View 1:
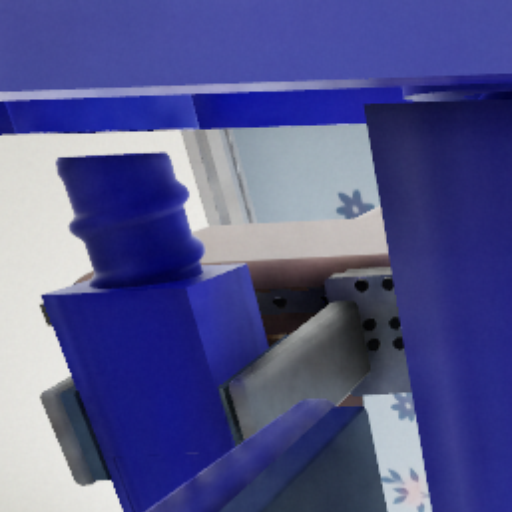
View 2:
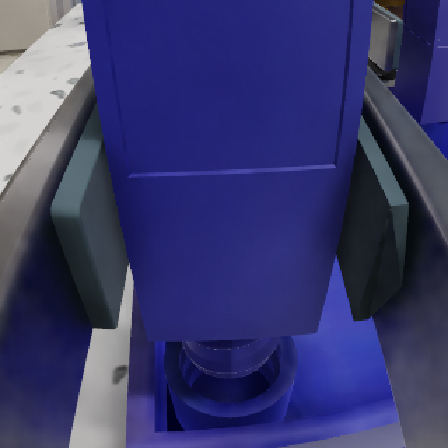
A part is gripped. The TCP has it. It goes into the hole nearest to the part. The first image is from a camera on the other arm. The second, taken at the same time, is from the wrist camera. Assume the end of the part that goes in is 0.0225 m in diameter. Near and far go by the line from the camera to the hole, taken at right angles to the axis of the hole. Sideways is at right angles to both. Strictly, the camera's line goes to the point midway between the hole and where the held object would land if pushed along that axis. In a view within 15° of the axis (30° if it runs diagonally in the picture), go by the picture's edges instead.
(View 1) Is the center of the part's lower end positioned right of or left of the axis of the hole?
left

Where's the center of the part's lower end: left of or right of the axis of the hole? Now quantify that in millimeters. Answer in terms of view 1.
left, 1.1 mm

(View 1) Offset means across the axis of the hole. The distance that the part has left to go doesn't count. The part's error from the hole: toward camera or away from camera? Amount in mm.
Toward camera, 1.4 mm.

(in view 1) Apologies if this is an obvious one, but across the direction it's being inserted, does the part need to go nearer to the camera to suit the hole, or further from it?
further

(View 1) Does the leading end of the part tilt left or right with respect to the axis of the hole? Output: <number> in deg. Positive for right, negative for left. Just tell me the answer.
-0.6
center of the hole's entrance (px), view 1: [112, 131]
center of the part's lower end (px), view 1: [112, 154]
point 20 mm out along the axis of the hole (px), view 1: [142, 230]
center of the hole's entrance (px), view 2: [230, 358]
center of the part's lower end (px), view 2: [229, 343]
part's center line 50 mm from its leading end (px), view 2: [227, 179]
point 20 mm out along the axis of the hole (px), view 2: [230, 312]
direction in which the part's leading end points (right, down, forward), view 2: [0.05, 0.88, 0.48]
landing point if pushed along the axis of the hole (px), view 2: [229, 352]
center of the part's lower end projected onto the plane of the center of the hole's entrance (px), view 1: [105, 131]

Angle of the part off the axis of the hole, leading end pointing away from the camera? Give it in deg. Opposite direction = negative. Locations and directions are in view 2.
0.2
